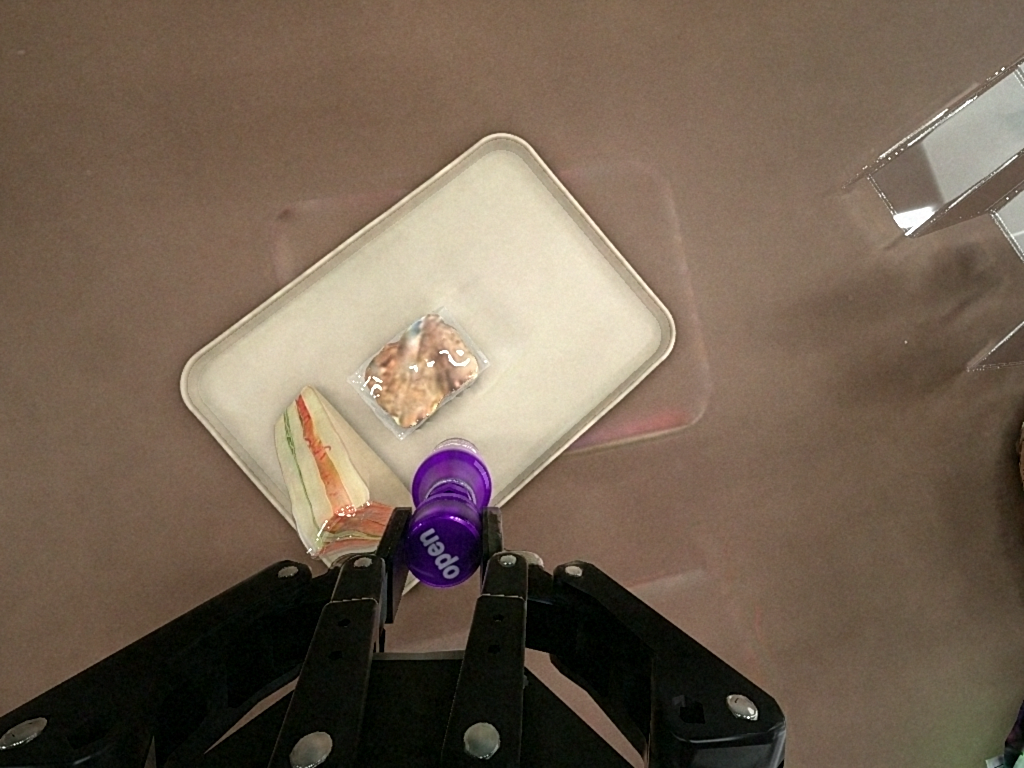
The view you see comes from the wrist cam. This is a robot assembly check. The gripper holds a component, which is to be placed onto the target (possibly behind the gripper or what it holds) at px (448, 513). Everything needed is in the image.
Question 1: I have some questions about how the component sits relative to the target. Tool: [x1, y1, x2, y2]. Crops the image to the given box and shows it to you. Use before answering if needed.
[370, 460, 500, 590]
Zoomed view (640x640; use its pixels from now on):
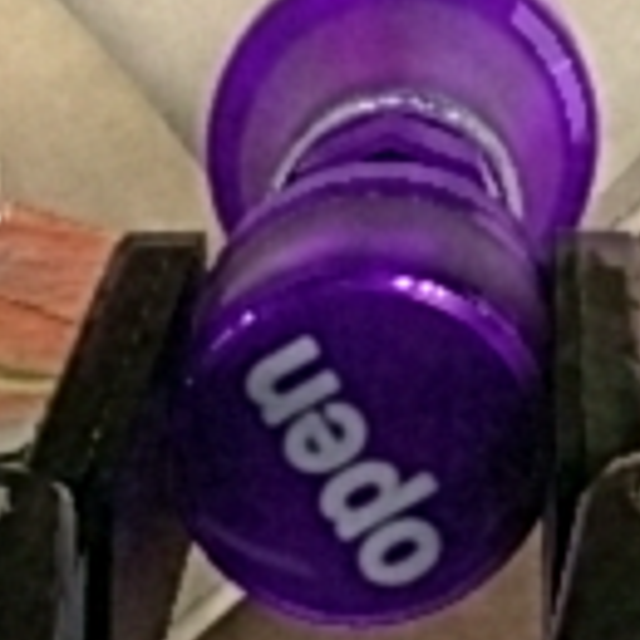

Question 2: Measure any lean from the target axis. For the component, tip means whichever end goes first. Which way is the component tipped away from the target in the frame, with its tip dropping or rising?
rising

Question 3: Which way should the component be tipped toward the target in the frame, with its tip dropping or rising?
dropping

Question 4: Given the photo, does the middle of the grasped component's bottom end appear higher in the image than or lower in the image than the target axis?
higher

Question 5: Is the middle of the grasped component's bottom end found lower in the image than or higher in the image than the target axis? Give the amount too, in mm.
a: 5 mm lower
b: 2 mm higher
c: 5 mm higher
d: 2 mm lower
b

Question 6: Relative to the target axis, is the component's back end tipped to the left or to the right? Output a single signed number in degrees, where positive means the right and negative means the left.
-3

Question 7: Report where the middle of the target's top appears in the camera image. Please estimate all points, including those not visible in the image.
(388, 262)

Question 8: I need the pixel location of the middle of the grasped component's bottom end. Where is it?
(381, 338)

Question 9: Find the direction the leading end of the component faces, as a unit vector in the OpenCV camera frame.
[-0.07, -0.13, 0.99]

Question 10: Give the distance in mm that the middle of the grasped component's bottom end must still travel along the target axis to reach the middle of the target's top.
Unclear when looking along the axis: probably 23 to 44 mm. A side view would help.

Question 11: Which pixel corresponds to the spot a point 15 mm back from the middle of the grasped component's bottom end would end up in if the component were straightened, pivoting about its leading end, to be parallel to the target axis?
(374, 396)

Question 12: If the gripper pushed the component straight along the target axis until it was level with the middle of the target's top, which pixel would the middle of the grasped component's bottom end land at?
(394, 244)
